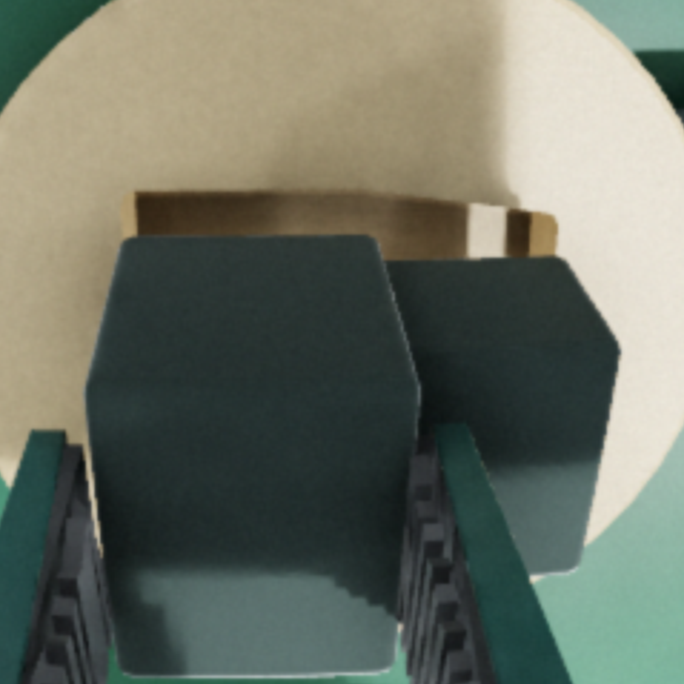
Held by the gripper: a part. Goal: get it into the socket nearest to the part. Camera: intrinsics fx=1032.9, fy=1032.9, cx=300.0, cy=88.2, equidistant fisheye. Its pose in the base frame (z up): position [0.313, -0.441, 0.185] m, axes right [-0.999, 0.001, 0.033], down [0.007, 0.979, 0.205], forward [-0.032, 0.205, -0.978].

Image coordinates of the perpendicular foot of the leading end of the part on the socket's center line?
(347, 375)
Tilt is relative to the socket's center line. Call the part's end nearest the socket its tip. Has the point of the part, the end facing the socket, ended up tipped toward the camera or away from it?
Toward the camera
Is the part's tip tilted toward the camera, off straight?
Yes.
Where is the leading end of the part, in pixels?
(344, 374)
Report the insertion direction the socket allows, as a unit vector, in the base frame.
[0.00, 0.00, -1.00]
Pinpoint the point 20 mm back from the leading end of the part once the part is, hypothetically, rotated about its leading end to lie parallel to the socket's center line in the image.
(355, 446)
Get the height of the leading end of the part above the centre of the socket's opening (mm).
11.0 mm
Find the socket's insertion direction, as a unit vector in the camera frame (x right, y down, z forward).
[-0.03, -0.20, 0.98]
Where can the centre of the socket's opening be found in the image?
(342, 342)
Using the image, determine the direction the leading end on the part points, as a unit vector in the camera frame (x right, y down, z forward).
[-0.05, -0.28, 0.96]
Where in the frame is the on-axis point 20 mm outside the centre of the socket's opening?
(352, 405)
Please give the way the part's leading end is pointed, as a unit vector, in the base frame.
[0.02, -0.08, -1.00]
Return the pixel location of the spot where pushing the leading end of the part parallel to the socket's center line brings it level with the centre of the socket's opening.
(339, 341)
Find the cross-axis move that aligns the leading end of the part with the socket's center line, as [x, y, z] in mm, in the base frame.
[-0.4, 0.1, 0.0]
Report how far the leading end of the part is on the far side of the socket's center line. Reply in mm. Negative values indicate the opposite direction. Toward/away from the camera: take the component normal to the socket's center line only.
-0.2
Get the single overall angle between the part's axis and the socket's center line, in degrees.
5 degrees
